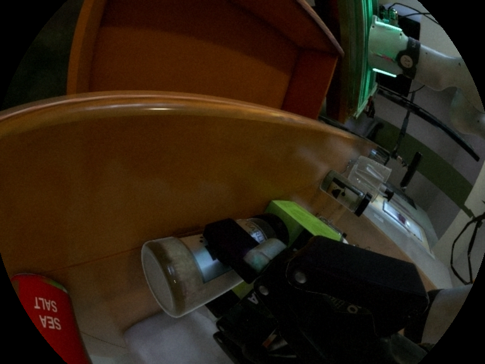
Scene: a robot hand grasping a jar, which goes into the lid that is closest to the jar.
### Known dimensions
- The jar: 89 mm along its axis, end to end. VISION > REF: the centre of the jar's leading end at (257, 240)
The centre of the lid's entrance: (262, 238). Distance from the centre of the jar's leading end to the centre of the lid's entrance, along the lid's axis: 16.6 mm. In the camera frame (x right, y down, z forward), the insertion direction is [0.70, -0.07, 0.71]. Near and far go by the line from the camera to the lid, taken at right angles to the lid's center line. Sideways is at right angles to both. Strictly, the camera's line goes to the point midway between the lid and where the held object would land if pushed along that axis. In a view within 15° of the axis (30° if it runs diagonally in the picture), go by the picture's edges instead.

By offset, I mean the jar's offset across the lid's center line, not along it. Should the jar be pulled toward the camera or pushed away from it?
pushed
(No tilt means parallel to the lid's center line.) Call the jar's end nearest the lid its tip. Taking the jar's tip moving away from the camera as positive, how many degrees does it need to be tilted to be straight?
-6°
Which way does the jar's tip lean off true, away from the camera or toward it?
Away
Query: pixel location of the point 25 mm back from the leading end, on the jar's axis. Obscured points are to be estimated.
(237, 250)
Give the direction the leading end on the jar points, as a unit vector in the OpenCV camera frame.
[0.63, -0.02, 0.77]
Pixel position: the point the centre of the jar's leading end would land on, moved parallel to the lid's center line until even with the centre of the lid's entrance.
(268, 235)
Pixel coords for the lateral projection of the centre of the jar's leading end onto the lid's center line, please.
(250, 243)
